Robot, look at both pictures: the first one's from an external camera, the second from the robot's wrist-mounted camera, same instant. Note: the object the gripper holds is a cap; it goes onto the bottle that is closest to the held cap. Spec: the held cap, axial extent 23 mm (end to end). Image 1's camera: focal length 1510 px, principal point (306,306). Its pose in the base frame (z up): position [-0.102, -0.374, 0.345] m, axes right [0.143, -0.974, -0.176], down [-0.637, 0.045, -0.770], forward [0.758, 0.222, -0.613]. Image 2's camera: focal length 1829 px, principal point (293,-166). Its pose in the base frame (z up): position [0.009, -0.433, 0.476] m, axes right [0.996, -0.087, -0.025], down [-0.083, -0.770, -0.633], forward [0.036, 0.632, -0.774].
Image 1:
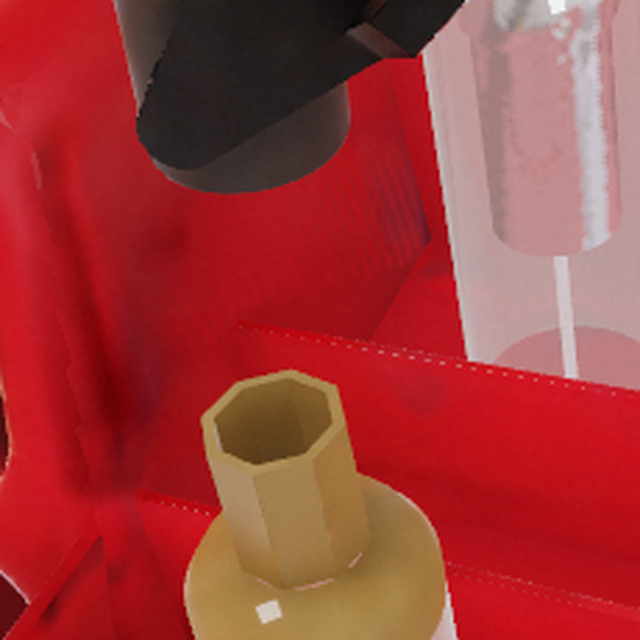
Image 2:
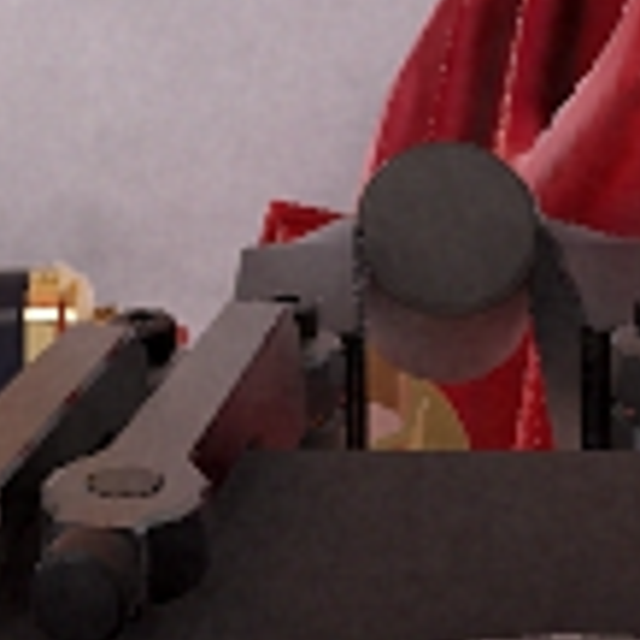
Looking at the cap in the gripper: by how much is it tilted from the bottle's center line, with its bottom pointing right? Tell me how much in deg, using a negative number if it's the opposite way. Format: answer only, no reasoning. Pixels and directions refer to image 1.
-3.0
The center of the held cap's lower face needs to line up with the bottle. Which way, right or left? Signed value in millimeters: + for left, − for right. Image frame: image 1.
5.1
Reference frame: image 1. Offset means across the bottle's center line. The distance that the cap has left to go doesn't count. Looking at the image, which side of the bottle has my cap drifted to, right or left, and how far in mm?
Right, 5.1 mm
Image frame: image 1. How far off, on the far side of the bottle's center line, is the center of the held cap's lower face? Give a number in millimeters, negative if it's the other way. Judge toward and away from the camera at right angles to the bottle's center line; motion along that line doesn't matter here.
8.5
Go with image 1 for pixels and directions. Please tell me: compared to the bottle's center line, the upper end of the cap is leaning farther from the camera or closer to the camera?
closer
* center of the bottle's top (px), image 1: (273,420)
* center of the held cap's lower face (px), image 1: (249,137)
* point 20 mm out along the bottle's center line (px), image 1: (237,286)
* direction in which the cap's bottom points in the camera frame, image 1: [0.12, 0.76, 0.64]
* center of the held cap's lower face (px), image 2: (442,300)
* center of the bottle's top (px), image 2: (362,394)
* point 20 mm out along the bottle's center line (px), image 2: (363,333)
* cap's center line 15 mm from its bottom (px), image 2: (446,251)
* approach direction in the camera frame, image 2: [0.02, 0.63, 0.77]
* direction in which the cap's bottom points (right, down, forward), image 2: [0.04, 0.58, 0.81]
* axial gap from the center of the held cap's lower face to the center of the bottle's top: 32.5 mm
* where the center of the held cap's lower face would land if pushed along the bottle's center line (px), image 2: (433,402)
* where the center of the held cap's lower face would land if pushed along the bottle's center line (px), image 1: (303,364)
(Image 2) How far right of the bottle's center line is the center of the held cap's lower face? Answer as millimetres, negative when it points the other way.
9.9
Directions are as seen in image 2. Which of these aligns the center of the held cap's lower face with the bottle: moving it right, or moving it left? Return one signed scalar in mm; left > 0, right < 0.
9.9
